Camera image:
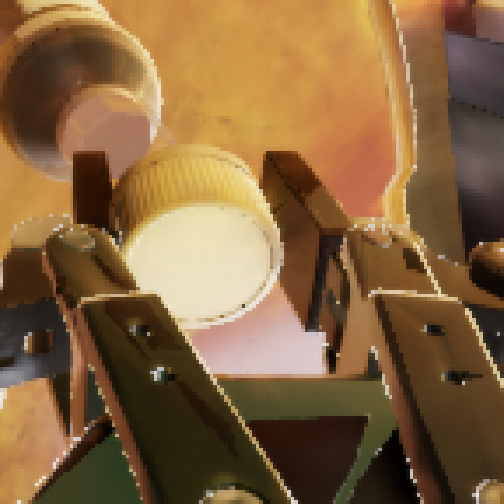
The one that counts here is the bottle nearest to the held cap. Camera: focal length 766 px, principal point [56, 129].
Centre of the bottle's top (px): [125, 157]
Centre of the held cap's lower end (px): [183, 210]
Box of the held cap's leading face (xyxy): [106, 143, 260, 272]
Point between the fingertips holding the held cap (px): [178, 191]
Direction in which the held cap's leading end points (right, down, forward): [-0.01, -0.47, 0.88]
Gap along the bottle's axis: 35.2 mm
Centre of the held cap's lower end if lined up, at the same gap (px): [168, 208]
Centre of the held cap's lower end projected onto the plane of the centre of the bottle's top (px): [138, 159]
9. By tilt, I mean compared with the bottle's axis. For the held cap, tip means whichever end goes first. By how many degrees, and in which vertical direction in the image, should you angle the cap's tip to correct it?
11.9° down
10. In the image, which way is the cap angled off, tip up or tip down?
Tip up
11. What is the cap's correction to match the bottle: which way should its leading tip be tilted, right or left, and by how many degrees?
Left, 9.0 degrees
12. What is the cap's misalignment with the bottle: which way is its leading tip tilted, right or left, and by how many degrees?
Right, 9.0 degrees
